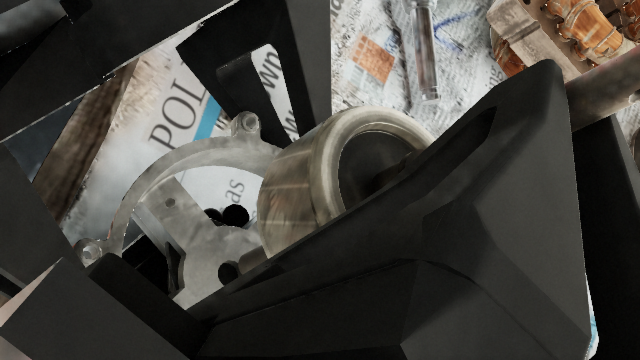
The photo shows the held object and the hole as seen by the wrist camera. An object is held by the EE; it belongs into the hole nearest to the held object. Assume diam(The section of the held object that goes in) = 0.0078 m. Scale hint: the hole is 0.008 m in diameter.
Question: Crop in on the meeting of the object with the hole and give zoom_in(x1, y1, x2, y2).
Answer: zoom_in(190, 210, 290, 310)
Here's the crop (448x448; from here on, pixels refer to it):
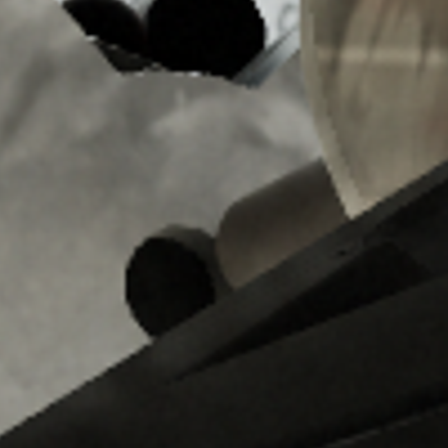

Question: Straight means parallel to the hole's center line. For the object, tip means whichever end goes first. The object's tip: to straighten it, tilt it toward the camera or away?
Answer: Away, by 7°.

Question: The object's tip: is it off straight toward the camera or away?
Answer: Toward, by 7°.

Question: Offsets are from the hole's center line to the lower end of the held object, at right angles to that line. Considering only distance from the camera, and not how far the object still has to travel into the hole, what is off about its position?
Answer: It is too far from the camera

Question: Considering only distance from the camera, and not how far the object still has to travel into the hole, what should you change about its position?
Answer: Move it closer to the camera

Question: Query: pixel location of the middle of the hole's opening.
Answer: (183, 287)

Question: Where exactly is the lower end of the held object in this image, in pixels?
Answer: (267, 249)

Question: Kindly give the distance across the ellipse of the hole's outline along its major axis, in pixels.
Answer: 122 px

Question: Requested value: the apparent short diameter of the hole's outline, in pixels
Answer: 111 px

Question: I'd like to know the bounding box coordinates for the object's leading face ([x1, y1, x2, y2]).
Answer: [216, 193, 318, 306]

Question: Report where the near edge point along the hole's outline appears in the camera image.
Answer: (130, 309)

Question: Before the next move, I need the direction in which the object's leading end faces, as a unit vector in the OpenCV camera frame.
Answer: [-0.57, 0.34, 0.75]

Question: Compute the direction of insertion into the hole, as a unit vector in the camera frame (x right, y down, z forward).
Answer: [-0.49, 0.27, 0.83]

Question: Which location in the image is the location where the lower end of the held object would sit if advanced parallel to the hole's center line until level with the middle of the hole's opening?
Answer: (228, 266)

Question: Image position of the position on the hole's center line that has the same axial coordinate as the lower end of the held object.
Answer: (221, 271)
